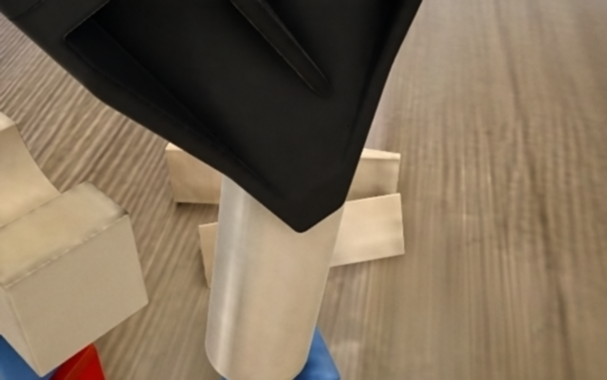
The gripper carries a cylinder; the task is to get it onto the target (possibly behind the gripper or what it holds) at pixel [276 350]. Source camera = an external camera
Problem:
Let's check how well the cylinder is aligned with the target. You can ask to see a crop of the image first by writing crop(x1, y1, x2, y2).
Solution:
crop(120, 110, 390, 380)
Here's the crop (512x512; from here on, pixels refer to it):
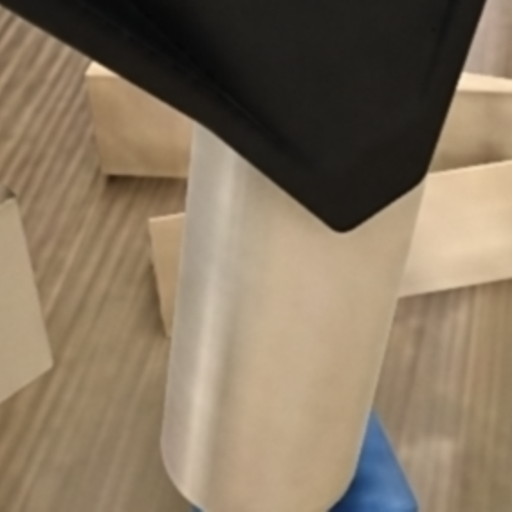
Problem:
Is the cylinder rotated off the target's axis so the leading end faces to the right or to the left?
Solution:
Left
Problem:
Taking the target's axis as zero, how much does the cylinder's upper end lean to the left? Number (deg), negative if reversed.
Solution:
-9
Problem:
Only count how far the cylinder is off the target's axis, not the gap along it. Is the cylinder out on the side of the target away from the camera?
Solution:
No
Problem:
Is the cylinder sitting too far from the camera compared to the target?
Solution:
No
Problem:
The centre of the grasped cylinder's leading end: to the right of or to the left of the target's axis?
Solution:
Left
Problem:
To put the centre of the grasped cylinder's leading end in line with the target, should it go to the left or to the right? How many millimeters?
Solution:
5.3 mm right
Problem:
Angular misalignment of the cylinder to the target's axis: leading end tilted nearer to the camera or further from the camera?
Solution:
Nearer
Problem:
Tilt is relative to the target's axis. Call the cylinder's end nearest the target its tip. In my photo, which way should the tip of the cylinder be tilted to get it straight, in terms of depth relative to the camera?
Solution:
Away from the camera
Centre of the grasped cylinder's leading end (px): (260, 446)
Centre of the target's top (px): (296, 455)
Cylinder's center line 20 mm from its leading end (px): (276, 353)
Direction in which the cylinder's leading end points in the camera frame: [-0.15, 0.78, 0.61]
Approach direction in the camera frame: [0.00, 0.76, 0.65]
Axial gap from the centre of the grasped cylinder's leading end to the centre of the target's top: 4.1 mm
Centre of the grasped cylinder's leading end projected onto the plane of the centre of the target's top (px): (261, 463)
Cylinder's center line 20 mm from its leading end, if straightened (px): (254, 356)
